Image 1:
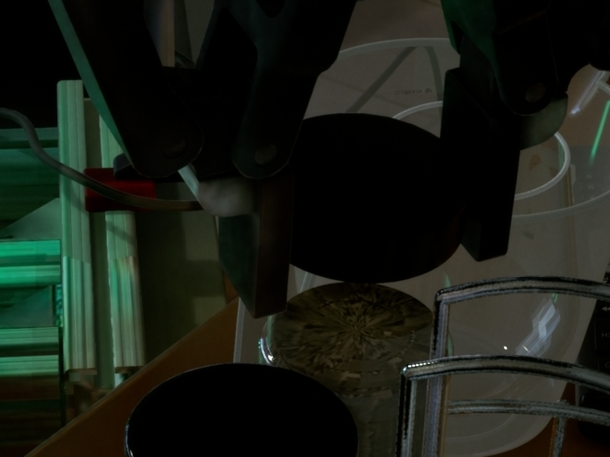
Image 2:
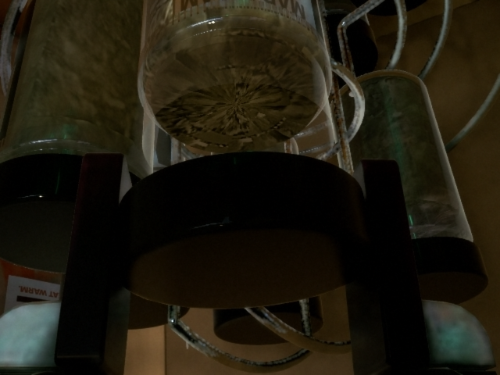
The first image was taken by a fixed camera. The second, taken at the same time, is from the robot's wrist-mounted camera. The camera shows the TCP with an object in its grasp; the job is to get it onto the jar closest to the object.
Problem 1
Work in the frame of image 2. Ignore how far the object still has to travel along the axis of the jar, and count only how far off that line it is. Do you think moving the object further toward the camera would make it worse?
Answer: Yes

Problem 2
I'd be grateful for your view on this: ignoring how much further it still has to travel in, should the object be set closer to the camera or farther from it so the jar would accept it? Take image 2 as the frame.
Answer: farther

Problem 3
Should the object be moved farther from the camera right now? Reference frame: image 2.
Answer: Yes

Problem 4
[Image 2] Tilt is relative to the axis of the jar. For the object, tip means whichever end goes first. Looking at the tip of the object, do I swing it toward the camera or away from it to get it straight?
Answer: Away

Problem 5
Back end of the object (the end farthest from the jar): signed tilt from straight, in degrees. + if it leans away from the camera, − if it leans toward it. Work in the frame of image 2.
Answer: 4.2°
